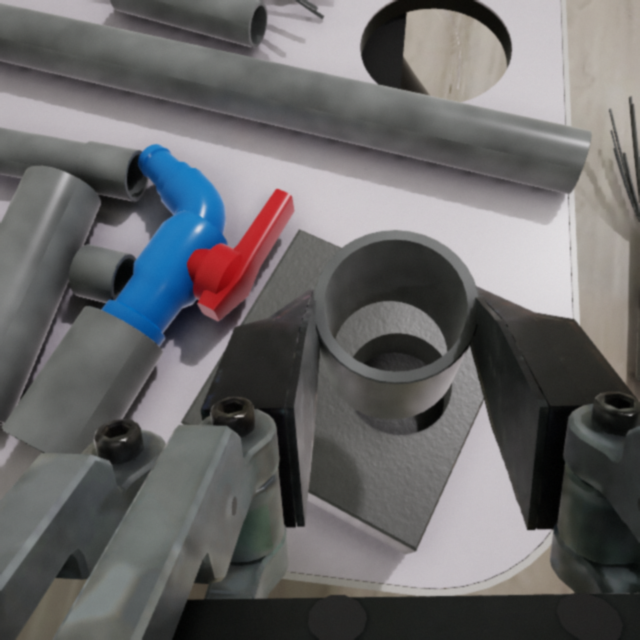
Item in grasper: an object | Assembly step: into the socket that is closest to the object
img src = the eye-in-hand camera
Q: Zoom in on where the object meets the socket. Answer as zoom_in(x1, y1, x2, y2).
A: zoom_in(230, 220, 520, 510)
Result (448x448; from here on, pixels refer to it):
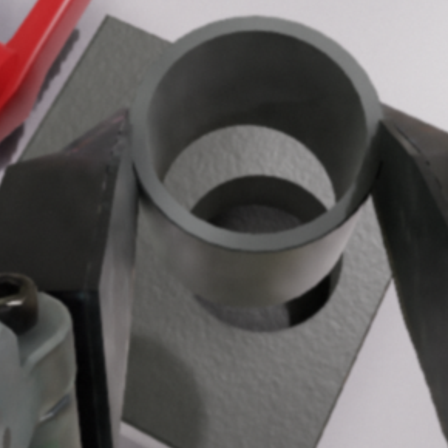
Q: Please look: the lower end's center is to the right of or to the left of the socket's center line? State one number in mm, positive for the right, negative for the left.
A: -3.8
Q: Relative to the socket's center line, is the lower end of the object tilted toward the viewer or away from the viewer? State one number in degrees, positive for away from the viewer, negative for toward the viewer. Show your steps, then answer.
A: Lower end at (246, 206)
30 mm back along its center line: (254, 136)
If it were straight, that would be at (257, 132)
The difference has a component of 4.7 px toward the viewer
At about 7.02 px/mm, that's 4.7 / 7.02 = 0.7 mm
Its top leans asin(0.7 / 30) = 1° that way, so its lower end points away from the viewer
Final answer: 1
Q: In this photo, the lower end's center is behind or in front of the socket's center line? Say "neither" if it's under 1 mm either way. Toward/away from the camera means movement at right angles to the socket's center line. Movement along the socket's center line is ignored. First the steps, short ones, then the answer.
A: Lower end at (246, 206), socket at (260, 251)
Gap along the axis ≈ 45.3 mm
Pushed straight in, it lands at (236, 278)
Its miss has a component of 31.3 px toward the viewer
Scale that way ≈ 4.71 px/mm
Offset = 31.3 / 4.71 = 6.6 mm
Final answer: In front
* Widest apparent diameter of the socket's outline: 165 px
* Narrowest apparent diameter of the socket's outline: 156 px
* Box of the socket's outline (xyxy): [179, 175, 342, 331]
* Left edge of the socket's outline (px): (180, 235)
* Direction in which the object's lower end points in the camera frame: [0.07, 0.35, 0.93]
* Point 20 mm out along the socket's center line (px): (266, 221)
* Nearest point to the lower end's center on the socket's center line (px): (277, 172)
